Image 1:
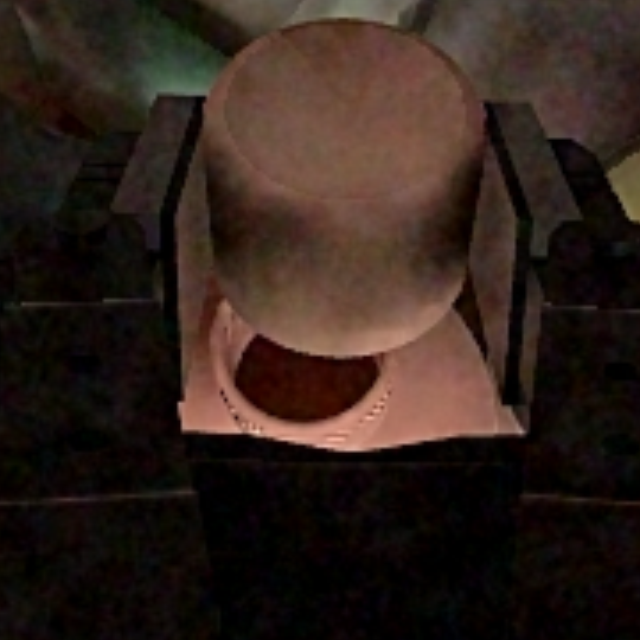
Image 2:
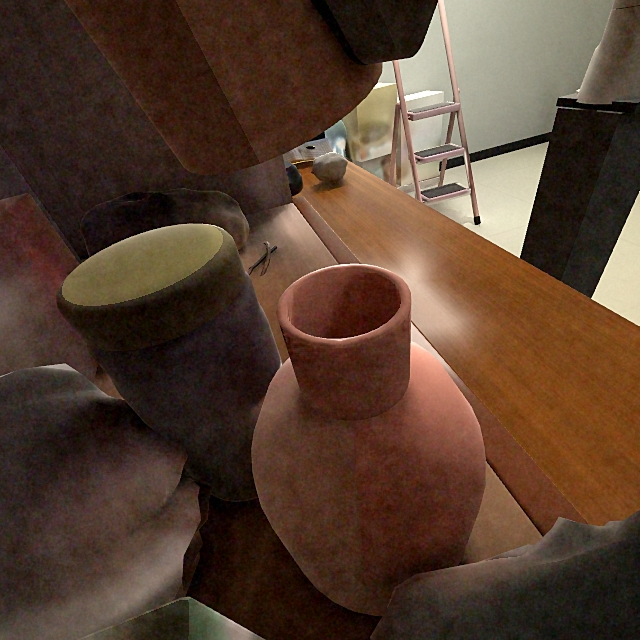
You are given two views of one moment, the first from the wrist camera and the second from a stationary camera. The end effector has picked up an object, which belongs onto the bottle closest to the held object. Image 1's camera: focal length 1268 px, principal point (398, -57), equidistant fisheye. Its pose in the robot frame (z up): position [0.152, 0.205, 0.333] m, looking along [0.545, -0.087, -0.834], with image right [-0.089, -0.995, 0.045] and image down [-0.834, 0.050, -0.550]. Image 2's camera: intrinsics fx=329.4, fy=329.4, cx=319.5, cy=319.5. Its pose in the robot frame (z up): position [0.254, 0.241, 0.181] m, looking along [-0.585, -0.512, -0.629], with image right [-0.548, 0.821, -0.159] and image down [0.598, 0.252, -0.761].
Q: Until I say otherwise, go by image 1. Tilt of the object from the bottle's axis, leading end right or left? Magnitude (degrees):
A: 2° left
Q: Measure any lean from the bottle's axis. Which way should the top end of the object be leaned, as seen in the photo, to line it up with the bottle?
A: Left
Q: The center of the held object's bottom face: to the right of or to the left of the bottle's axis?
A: Right
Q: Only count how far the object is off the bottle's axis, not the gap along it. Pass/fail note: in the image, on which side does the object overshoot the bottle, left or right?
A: Right
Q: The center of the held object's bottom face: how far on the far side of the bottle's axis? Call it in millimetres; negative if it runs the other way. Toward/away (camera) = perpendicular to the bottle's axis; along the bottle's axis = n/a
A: 2.6
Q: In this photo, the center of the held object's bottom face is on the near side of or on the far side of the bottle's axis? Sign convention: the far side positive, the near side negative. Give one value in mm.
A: 2.6
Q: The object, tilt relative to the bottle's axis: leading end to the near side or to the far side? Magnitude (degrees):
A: 17° to the near side
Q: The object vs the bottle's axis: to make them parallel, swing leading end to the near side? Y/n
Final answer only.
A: No
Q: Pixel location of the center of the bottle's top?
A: (303, 343)
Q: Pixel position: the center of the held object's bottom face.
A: (339, 248)
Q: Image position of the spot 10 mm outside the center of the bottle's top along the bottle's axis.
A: (302, 326)
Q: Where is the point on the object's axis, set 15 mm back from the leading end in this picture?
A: (342, 176)
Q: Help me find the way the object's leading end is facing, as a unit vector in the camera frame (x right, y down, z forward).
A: [-0.06, 0.77, 0.64]
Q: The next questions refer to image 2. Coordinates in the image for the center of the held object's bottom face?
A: (274, 107)
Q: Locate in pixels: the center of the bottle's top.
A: (342, 298)
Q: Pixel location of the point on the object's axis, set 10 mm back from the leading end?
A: (240, 27)
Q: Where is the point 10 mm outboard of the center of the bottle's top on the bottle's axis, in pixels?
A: (336, 259)
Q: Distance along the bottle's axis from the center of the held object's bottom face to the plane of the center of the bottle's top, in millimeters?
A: 37.3 mm
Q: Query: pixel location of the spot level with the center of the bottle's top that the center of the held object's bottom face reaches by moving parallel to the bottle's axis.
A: (314, 299)
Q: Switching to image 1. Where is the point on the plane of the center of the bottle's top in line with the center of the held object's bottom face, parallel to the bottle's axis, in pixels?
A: (338, 326)
